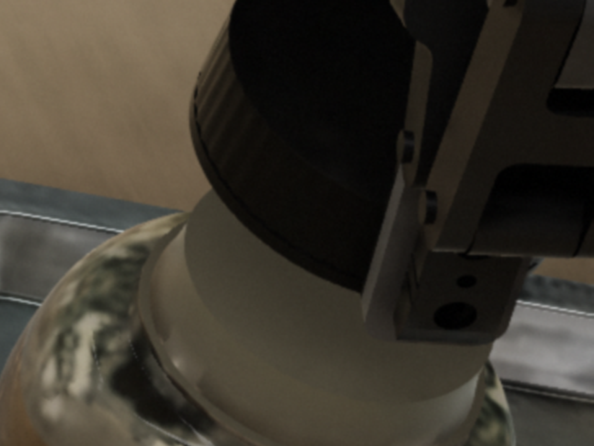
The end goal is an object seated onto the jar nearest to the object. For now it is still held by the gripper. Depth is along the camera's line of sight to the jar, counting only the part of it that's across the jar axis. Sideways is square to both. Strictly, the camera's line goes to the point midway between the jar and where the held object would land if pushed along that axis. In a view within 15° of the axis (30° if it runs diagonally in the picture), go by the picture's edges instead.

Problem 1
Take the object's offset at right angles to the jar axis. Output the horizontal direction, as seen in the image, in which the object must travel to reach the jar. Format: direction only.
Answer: right

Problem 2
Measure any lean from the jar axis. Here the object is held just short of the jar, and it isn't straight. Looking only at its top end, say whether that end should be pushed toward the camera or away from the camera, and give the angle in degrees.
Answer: Away from the camera, 3°

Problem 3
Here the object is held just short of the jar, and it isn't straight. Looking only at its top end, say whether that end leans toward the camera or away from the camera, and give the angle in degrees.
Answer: Toward the camera, 3°
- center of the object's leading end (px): (373, 157)
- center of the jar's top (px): (339, 281)
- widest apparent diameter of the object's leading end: 392 px
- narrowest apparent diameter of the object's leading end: 253 px
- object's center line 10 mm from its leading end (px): (396, 116)
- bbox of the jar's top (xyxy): [183, 167, 495, 401]
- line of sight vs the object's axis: 49°
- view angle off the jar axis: 50°
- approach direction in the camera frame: [-0.17, 0.68, 0.71]
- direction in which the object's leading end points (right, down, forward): [-0.16, 0.64, 0.75]
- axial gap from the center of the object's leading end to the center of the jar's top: 26.1 mm
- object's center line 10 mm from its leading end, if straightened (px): (396, 114)
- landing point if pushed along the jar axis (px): (317, 265)
